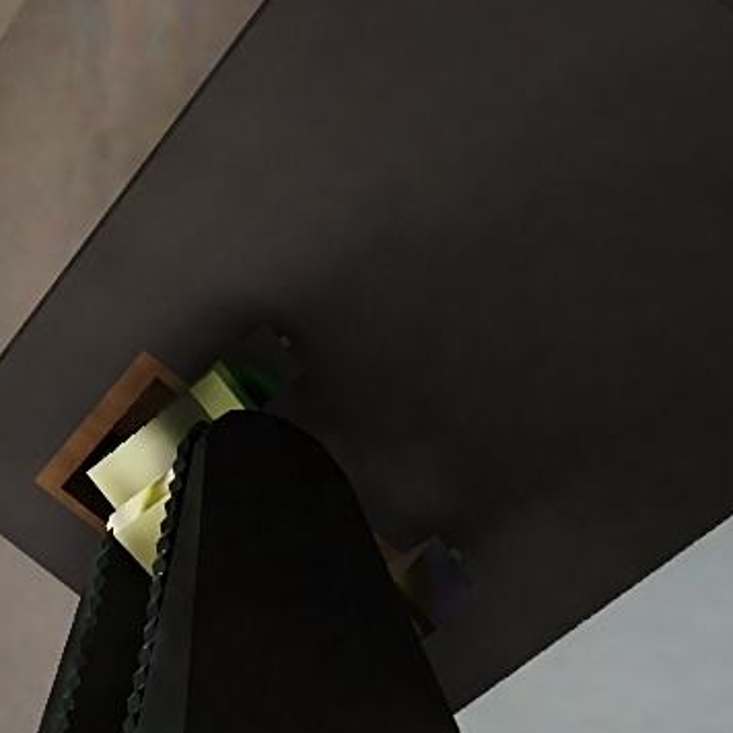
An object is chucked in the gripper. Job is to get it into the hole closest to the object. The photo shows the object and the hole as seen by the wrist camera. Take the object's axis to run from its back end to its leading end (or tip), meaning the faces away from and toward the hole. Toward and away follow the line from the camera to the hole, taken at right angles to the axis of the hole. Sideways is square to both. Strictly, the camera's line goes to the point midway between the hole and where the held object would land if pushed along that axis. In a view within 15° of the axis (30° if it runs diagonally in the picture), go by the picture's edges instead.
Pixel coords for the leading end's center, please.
(321, 480)

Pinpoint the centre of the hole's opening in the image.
(230, 531)

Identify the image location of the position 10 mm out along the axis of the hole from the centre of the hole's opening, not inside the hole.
(158, 653)

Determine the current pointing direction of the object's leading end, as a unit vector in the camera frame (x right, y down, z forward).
[0.51, -0.39, 0.77]

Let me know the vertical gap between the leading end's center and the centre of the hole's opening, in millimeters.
1.6

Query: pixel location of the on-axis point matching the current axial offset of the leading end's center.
(219, 549)

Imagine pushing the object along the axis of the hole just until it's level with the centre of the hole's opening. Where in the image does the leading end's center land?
(331, 462)

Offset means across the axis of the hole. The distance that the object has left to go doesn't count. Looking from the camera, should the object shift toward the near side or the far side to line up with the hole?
Far side

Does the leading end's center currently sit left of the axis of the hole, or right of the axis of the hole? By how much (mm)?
2.9 mm right

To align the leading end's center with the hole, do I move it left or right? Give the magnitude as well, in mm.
2.9 mm left

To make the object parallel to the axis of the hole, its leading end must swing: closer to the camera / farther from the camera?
closer

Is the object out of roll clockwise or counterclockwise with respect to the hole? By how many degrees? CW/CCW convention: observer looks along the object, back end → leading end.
7 deg clockwise

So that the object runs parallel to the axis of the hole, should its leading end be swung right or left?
left
